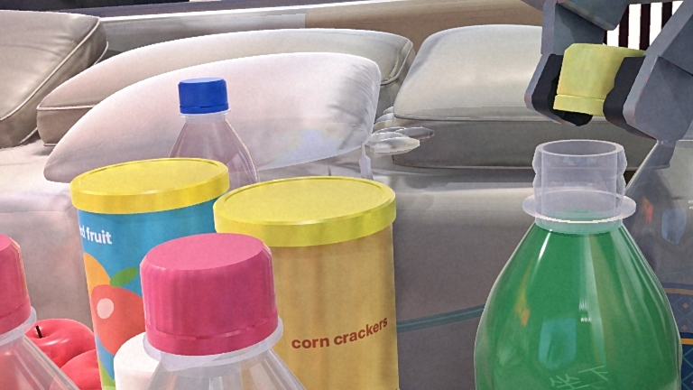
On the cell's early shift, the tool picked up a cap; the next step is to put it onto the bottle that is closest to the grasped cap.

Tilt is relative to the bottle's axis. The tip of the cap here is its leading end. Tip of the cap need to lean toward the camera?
No
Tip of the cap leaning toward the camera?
Yes
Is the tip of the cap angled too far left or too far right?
Too far left
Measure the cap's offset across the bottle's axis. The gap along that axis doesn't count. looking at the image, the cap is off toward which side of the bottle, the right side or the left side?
the right side
